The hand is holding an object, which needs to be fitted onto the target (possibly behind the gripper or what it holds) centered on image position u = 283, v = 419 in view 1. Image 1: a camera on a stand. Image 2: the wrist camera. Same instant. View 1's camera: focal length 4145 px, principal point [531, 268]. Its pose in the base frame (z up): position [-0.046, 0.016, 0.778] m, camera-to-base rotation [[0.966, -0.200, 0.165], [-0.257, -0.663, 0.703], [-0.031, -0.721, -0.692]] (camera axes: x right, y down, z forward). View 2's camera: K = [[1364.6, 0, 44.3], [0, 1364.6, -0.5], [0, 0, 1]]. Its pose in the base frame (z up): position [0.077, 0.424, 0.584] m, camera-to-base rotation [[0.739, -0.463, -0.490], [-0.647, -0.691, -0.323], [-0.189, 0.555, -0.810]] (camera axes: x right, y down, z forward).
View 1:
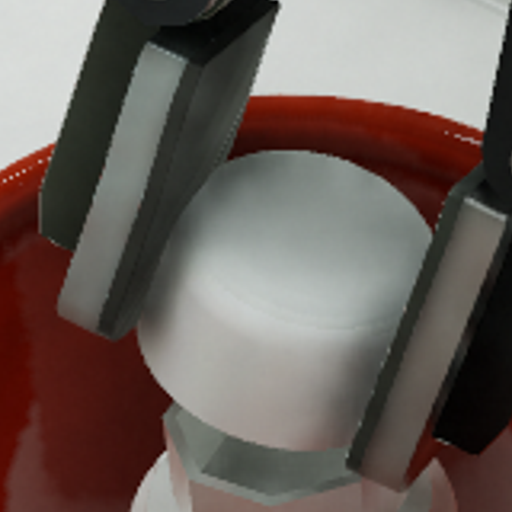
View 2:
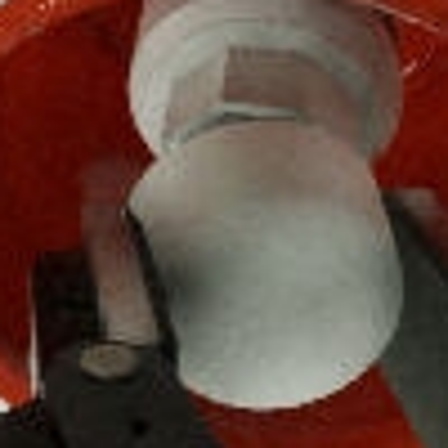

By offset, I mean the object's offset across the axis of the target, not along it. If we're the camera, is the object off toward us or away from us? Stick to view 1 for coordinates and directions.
away from us
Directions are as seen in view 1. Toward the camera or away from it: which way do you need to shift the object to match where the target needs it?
Toward
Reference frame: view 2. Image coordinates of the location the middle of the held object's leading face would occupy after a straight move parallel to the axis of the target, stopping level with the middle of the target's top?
[256, 172]
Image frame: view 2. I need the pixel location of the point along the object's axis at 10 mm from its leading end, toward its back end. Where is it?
[267, 284]
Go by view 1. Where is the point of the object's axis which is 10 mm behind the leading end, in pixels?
[300, 276]
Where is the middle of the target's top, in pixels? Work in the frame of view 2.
[256, 182]
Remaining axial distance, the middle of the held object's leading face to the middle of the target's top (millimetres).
10.8 mm
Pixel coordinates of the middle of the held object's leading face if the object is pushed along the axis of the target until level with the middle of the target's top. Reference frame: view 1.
[289, 409]
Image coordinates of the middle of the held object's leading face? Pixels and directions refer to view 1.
[282, 340]
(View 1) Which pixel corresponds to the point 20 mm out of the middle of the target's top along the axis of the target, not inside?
[269, 289]
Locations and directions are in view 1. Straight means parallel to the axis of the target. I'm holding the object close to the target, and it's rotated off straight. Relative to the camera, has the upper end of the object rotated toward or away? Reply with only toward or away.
toward
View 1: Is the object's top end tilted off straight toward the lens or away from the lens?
Toward the lens, 2.1 degrees.
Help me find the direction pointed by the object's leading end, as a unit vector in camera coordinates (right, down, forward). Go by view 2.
[-0.06, -0.46, 0.88]
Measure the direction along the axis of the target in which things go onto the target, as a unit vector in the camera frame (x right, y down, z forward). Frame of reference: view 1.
[0.03, 0.72, 0.69]
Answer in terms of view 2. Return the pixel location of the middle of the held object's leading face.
[251, 231]
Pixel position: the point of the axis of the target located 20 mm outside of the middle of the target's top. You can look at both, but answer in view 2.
[246, 295]
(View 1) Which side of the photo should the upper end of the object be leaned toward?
The left.
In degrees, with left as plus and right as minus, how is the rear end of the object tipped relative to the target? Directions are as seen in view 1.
-15.5°
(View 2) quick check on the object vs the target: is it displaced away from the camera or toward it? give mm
toward the camera, 1.6 mm
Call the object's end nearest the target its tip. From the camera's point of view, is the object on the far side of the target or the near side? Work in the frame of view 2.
The near side
